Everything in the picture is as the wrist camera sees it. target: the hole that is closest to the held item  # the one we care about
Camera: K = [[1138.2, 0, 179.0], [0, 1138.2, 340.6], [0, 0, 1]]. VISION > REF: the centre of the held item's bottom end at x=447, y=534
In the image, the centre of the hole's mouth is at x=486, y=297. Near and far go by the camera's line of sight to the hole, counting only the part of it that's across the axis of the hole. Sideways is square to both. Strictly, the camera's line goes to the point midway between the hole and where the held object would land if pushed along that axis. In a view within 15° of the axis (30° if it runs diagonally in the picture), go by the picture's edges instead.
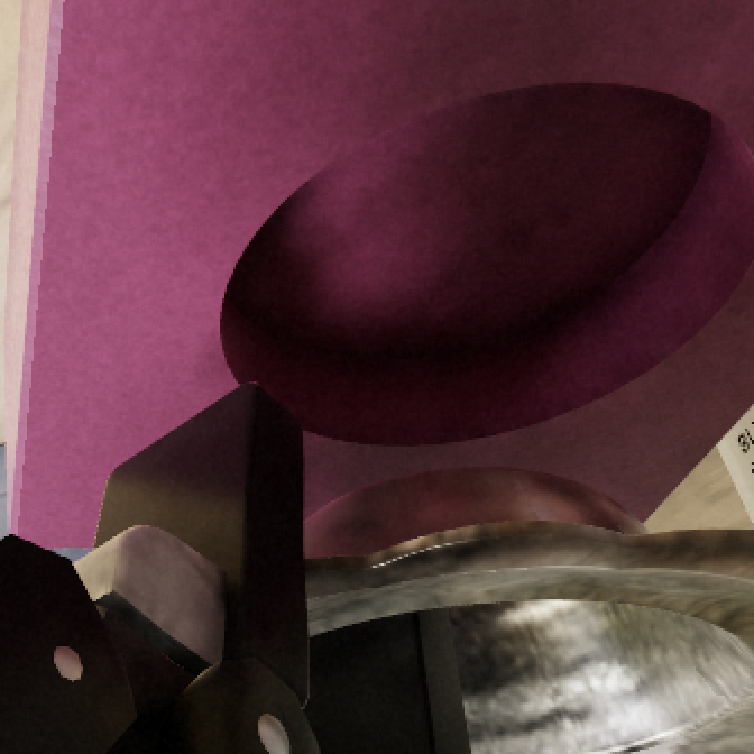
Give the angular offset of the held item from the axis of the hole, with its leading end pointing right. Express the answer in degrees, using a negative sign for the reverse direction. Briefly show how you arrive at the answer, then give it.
Leading end at x=447, y=534
20 mm back along its center line: x=471, y=687
If it were straight, that would be at x=490, y=683
The difference has a component of 19.4 px left
At about 8.56 px/mm, that's 19.4 / 8.56 = 2.3 mm
Its tail end leans asin(2.3 / 20) = 7° that way, so its leading end points right
So: 7

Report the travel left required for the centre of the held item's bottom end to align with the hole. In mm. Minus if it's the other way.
-13.1

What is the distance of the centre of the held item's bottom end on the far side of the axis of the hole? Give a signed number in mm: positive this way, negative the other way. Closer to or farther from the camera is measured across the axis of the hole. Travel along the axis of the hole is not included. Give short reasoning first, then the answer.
Leading end at x=447, y=534, hole at x=486, y=297
Gap along the axis ≈ 12.6 mm
Pushed straight in, it lands at x=423, y=452
Its miss has a component of 128.5 px away from the camera
Scale that way ≈ 4.39 px/mm
Offset = 128.5 / 4.39 = 29.3 mm
So: 29.3

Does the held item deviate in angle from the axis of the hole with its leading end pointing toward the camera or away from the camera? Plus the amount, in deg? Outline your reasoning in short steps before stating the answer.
If it were straight, the held item would be seen about 64° from end-on
It's seen about 65° from end-on
Its tail end leans 65 - 64 = 1° away from the camera, so its leading end points toward the camera
So: Toward, 1°

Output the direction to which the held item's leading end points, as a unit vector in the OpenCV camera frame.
[-0.01, -0.81, 0.58]

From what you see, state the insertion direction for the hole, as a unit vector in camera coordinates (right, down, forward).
[-0.11, -0.78, 0.61]
